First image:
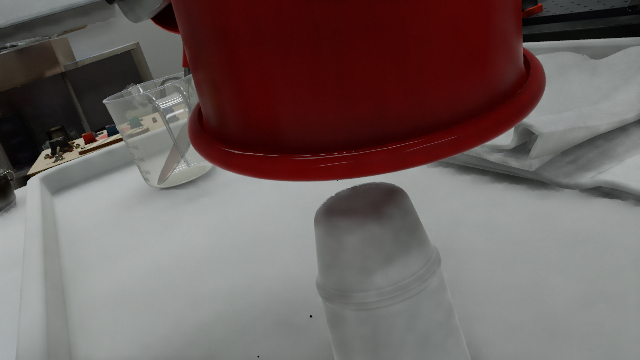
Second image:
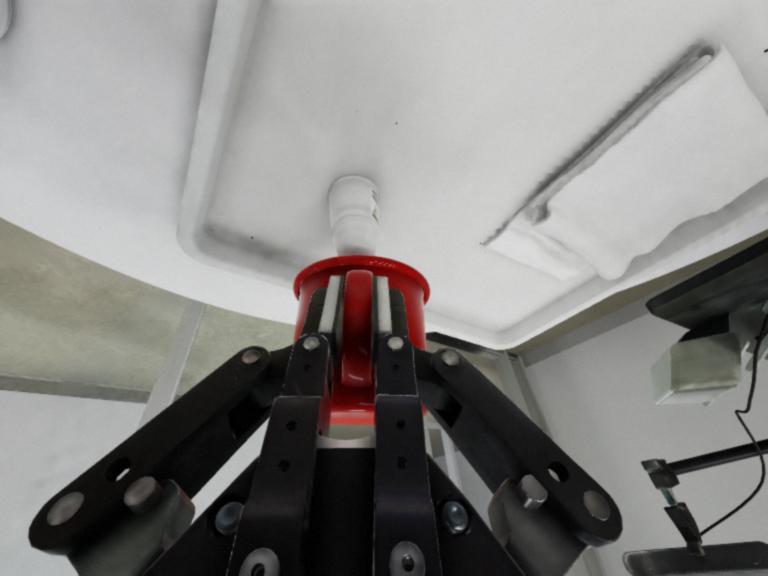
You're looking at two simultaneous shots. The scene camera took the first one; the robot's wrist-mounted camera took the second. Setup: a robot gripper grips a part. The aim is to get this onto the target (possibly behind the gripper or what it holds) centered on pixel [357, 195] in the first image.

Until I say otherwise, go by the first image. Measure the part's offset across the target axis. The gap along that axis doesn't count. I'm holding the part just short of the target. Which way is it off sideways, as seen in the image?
Right.

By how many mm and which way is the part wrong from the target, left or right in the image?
7.8 mm right

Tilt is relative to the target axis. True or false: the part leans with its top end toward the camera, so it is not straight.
True

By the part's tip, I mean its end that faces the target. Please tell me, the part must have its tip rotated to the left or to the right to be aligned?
To the right.

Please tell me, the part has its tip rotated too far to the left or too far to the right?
Too far to the left.
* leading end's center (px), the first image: [361, 101]
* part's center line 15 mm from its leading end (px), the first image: [352, 46]
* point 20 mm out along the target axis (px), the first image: [338, 129]
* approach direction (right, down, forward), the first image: [0.27, 0.91, 0.32]
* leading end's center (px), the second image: [362, 291]
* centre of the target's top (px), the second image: [356, 256]
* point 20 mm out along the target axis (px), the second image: [357, 277]
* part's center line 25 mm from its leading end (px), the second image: [361, 325]
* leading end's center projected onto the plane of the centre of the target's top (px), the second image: [361, 263]
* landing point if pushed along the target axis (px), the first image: [384, 190]
